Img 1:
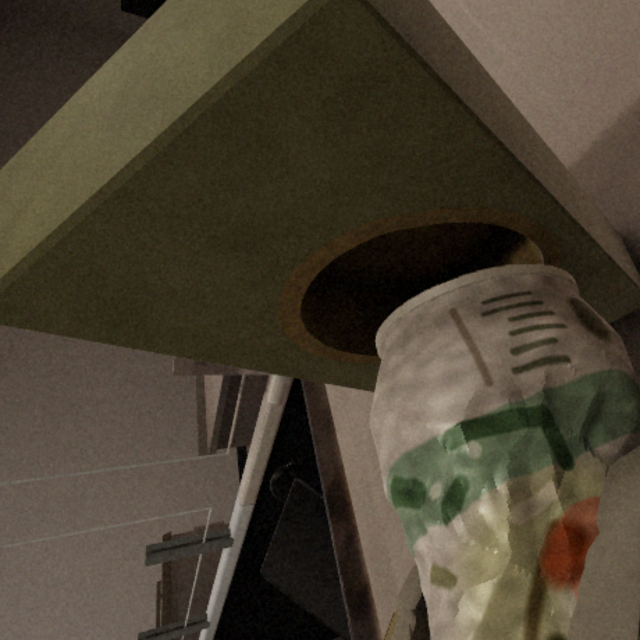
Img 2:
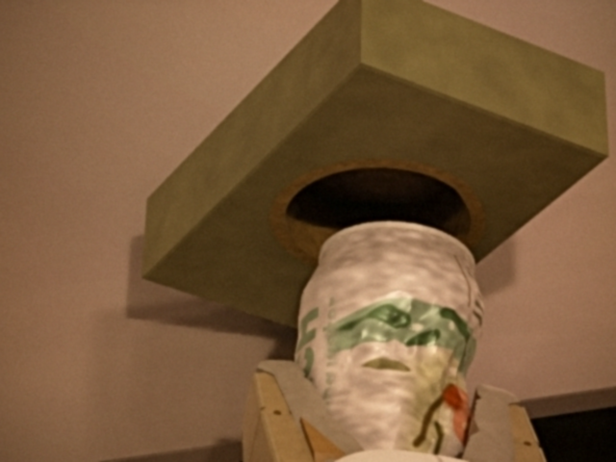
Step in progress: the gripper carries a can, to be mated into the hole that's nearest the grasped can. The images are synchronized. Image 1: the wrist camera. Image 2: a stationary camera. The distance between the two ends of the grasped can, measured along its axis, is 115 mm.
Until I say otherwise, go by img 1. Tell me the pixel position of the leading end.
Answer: (479, 317)
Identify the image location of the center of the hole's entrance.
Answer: (431, 298)
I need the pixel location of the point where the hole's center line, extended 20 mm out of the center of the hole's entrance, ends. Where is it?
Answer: (448, 363)
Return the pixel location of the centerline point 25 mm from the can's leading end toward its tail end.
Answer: (507, 406)
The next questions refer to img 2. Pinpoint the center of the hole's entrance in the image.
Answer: (378, 221)
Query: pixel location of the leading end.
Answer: (397, 260)
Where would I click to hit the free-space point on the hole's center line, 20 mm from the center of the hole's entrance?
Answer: (378, 269)
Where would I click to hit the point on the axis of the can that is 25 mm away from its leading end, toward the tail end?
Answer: (392, 323)
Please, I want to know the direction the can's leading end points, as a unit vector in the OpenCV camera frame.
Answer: [0.08, -0.86, 0.51]
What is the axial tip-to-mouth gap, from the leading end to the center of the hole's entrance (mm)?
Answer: 10.5
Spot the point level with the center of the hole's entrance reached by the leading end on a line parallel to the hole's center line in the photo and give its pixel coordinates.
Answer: (397, 235)
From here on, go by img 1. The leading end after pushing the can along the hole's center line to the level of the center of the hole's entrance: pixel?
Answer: (469, 285)
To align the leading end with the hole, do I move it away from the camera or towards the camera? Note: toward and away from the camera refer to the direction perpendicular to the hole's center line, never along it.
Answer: Away
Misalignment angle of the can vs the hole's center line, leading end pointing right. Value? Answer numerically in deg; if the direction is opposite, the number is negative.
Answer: 0
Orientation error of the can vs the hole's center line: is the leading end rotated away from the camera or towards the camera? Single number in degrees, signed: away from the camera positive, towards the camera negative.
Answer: -4
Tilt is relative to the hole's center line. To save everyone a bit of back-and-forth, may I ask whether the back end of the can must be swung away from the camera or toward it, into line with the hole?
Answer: Toward
